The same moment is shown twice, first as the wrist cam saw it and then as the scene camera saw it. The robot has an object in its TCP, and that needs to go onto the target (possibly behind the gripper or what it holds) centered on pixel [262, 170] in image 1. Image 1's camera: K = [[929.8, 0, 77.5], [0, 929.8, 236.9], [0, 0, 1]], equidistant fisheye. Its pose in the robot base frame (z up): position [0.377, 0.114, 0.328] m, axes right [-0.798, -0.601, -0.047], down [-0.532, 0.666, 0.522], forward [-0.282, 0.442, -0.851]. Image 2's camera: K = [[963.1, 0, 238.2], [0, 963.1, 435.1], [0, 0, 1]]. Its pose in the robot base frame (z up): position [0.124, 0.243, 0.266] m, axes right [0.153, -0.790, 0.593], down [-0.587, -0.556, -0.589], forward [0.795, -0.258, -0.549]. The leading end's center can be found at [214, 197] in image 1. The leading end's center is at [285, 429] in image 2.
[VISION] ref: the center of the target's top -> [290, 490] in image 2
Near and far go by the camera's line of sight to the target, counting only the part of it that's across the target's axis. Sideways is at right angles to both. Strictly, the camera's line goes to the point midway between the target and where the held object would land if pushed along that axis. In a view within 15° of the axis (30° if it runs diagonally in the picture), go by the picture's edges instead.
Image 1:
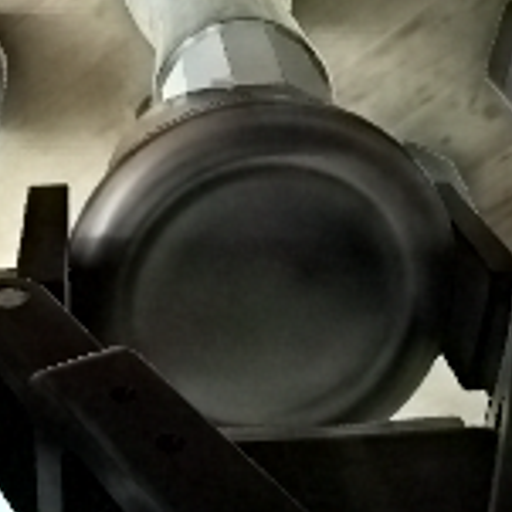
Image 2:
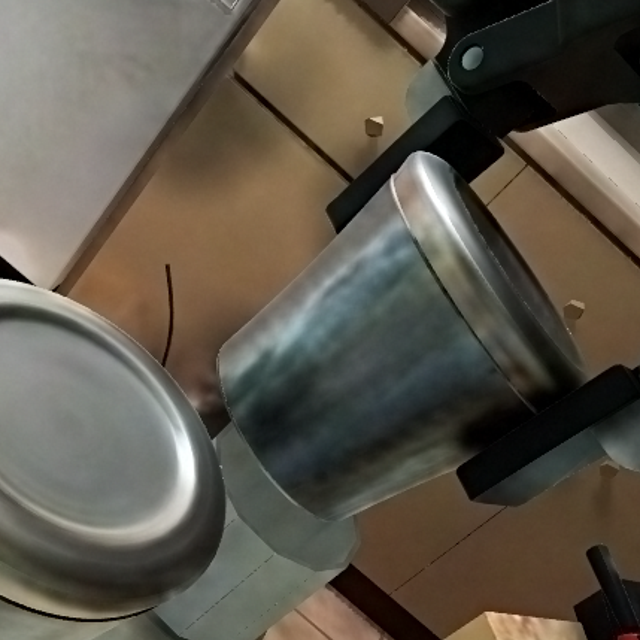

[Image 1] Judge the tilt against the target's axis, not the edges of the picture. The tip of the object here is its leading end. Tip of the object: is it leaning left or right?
Left.

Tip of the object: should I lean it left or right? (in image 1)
Right.

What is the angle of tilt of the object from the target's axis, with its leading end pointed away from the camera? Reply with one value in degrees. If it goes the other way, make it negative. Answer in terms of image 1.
+12

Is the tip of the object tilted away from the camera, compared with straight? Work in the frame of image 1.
Yes

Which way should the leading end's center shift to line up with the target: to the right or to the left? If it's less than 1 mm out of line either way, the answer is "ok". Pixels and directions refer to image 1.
right

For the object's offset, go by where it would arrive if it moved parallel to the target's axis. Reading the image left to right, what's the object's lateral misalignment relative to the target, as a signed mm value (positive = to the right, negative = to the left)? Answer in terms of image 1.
-12 mm

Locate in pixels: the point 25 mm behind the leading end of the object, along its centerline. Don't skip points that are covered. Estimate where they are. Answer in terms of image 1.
[233, 234]

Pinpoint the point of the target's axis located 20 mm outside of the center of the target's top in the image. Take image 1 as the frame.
[274, 215]

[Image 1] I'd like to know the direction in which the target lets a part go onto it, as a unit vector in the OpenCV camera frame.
[0.05, -0.52, 0.85]

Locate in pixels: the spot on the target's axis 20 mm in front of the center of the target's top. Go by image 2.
[347, 439]

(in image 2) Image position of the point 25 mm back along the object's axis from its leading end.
[374, 370]

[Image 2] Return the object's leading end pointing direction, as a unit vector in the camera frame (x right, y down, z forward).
[-0.76, 0.51, 0.41]

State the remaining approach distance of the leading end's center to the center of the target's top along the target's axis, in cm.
0.8 cm

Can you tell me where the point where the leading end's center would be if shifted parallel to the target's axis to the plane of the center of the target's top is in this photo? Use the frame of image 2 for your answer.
[263, 450]

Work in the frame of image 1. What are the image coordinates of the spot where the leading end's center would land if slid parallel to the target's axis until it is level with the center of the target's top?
[211, 180]
